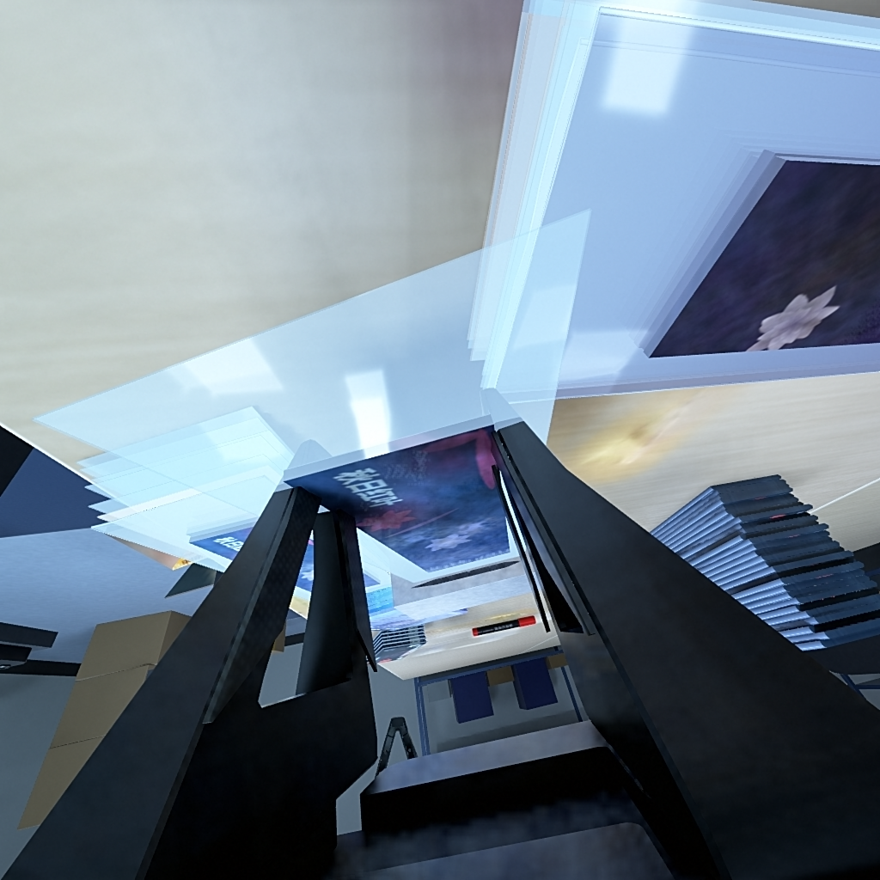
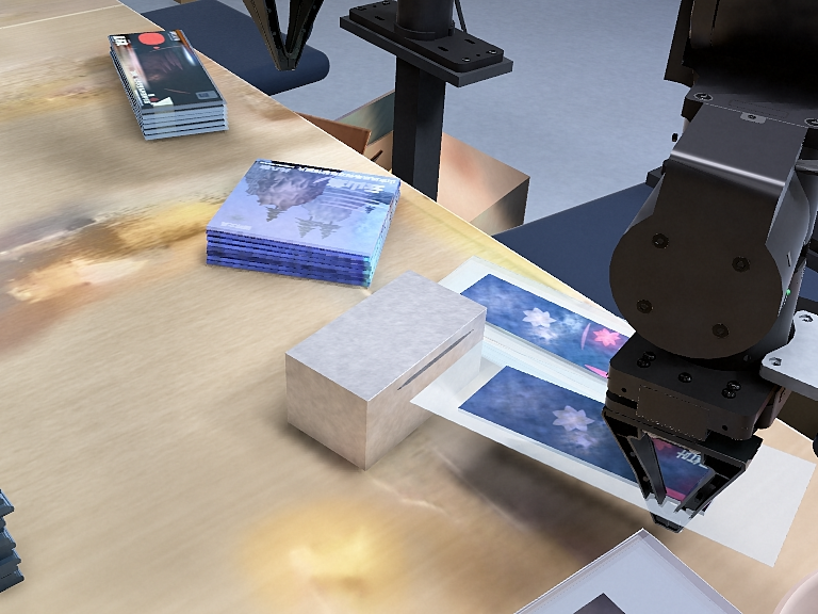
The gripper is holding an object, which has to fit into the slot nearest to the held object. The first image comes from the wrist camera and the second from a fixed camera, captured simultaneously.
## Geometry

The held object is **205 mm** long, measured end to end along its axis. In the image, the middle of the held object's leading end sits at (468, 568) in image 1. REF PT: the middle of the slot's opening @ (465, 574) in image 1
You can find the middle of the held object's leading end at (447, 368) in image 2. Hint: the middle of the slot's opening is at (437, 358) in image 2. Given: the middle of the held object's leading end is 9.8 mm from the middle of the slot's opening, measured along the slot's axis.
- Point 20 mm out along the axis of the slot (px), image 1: (461, 566)
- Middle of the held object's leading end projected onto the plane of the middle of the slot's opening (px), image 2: (433, 361)
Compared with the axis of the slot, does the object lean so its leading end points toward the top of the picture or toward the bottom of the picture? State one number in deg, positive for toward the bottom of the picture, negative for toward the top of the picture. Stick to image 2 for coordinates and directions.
5
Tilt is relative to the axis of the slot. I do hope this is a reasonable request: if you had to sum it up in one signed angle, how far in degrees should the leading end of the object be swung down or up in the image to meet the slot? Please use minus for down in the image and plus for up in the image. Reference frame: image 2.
+5°
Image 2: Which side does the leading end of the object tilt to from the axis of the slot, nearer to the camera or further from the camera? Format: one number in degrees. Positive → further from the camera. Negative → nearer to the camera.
3
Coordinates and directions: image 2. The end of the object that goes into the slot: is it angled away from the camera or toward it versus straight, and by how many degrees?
Away from the camera, 3°
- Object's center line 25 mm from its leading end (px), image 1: (463, 562)
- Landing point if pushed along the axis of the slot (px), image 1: (470, 572)
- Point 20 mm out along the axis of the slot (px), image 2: (464, 373)
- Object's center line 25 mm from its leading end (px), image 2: (482, 383)
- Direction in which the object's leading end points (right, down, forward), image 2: [-0.80, -0.31, 0.51]
